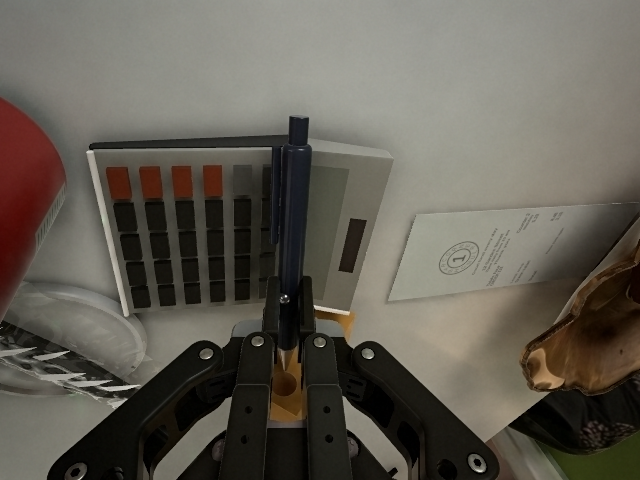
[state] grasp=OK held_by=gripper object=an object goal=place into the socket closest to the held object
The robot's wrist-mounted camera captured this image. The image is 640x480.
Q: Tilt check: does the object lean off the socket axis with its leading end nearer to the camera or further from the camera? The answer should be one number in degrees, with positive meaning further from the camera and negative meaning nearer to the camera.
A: -11

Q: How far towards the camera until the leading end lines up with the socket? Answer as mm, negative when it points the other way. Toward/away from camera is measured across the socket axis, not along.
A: 7.9

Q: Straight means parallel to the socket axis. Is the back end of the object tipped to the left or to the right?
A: left
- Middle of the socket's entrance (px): (283, 383)
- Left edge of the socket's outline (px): (270, 382)
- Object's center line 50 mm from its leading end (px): (289, 297)
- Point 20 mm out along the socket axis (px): (285, 363)
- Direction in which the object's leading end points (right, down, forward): [-0.08, 0.89, 0.44]
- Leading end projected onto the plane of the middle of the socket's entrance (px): (285, 370)
